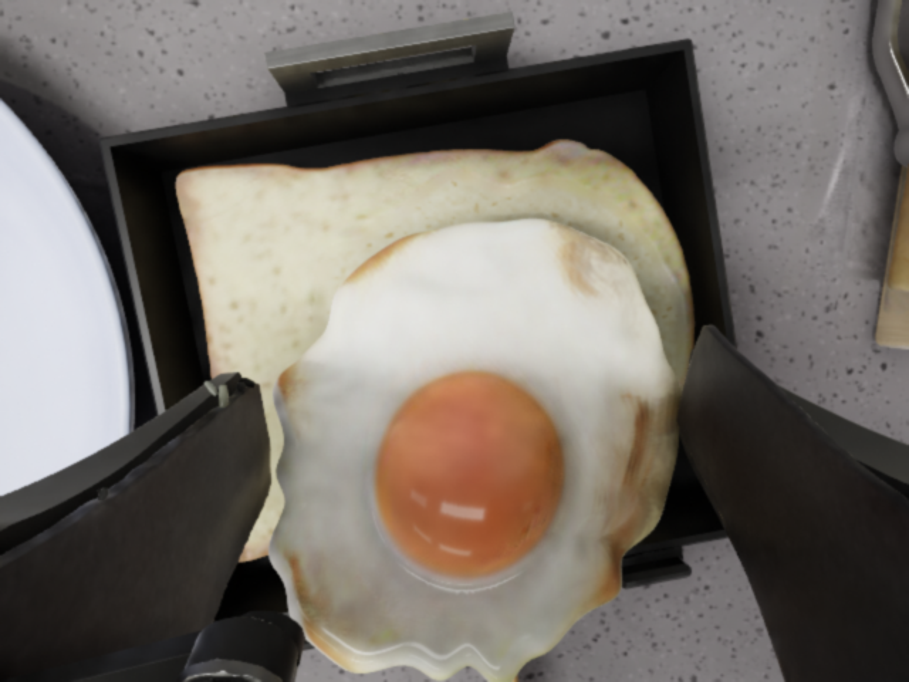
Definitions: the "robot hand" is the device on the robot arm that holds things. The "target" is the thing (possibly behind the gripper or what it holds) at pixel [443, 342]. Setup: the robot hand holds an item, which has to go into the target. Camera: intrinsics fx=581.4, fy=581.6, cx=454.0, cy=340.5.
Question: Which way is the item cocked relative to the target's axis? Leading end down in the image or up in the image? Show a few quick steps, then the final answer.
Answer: Leading end at (474, 431)
10 mm back along its center line: (471, 425)
If it were straight, that would be at (478, 441)
The difference has a component of 15.1 px up in the image
At about 4.83 px/mm, that's 15.1 / 4.83 = 3.1 mm
Its back end leans asin(3.1 / 10) = 18° that way, so its leading end points down in the image
Answer: Down
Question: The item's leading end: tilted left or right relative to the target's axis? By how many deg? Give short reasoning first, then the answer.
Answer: Leading end at (474, 431)
10 mm back along its center line: (471, 425)
If it were straight, that would be at (478, 441)
The difference has a component of 6.7 px left
At about 4.87 px/mm, that's 6.7 / 4.87 = 1.4 mm
Its back end leans asin(1.4 / 10) = 8° that way, so its leading end points right
Answer: Right, 8 degrees
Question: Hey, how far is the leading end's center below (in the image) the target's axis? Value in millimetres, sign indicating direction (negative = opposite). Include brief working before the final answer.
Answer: Leading end at (474, 431), target at (443, 342)
Gap along the axis ≈ 28.2 mm
Pushed straight in, it lands at (467, 409)
Its miss has a component of 67.0 px down in the image
Scale that way ≈ 3.7 px/mm
Offset = 67.0 / 3.7 = 18.1 mm
Answer: +18.1
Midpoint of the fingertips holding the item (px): (468, 399)
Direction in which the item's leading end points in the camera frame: [0.11, 0.26, 0.96]
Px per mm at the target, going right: 3.7
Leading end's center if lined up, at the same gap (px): (445, 349)
